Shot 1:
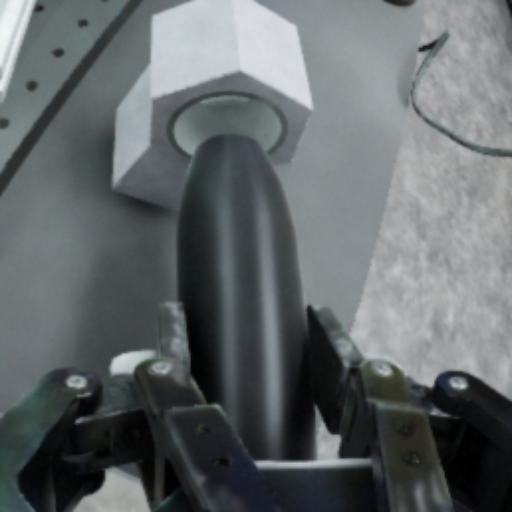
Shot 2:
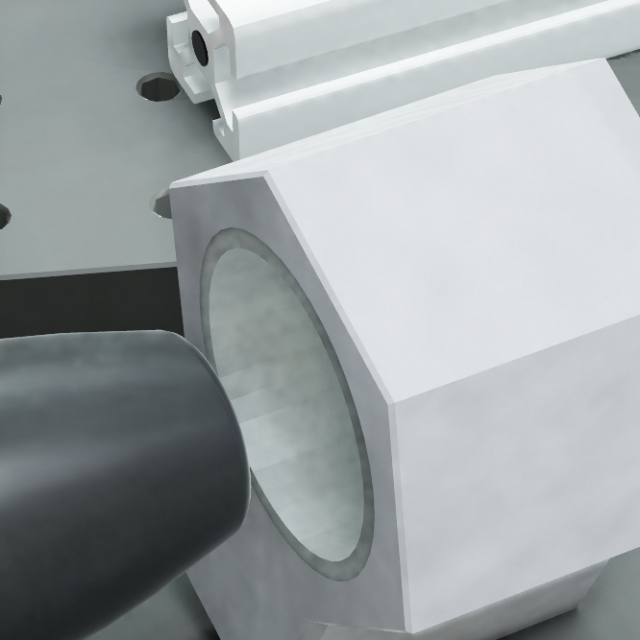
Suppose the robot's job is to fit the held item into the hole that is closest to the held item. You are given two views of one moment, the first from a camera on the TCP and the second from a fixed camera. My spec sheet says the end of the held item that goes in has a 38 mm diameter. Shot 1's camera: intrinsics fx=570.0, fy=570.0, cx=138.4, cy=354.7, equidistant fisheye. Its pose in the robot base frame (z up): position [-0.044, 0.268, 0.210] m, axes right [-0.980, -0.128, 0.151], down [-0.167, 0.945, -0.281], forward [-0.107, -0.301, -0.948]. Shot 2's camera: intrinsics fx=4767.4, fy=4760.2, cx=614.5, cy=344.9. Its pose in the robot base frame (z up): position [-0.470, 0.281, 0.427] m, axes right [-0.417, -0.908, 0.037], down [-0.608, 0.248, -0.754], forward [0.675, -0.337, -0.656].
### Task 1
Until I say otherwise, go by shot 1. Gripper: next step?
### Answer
It's lined up and straight, so guide it straight in.
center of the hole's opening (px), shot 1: (227, 131)
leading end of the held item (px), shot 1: (228, 153)
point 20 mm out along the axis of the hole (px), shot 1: (230, 176)
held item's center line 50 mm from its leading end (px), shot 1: (239, 281)
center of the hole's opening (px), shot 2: (284, 405)
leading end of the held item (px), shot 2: (206, 429)
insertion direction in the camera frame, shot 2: [0.86, -0.31, 0.41]
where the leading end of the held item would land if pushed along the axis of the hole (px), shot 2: (283, 402)
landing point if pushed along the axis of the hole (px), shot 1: (227, 131)
